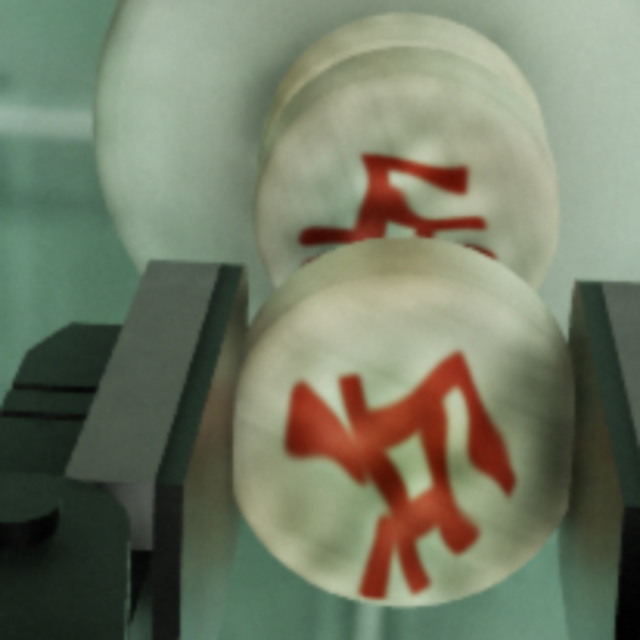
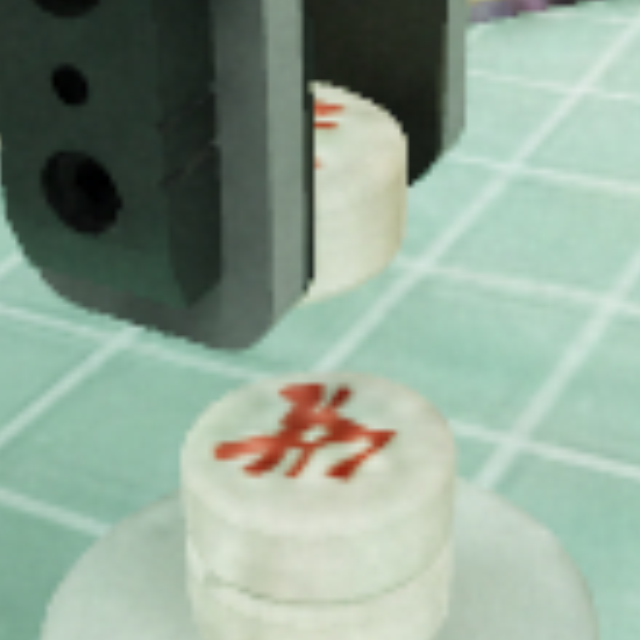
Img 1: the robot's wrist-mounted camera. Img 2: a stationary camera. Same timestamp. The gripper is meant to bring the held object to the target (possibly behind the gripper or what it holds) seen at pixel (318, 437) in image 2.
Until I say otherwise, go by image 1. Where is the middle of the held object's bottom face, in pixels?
[404, 389]
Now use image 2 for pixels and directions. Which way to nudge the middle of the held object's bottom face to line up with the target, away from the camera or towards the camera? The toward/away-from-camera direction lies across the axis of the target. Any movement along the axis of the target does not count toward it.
towards
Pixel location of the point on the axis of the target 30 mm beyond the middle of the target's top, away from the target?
[298, 126]
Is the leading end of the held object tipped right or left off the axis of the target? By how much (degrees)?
3° left
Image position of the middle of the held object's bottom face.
[258, 240]
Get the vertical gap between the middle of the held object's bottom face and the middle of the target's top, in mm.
19
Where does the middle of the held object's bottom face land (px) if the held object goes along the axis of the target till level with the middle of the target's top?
[272, 428]
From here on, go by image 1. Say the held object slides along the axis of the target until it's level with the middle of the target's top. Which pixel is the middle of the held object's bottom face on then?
[408, 277]
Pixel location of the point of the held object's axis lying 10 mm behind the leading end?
[402, 452]
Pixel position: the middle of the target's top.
[405, 226]
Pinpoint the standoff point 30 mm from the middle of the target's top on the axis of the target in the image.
[398, 407]
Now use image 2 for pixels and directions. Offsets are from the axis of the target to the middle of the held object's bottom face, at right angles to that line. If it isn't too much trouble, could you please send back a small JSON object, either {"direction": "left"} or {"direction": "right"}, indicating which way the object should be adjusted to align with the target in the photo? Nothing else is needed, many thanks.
{"direction": "right"}
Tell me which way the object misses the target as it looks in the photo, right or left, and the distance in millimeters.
Left, 4 millimeters
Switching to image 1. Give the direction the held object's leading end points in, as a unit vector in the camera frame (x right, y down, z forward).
[0.01, -0.24, 0.97]
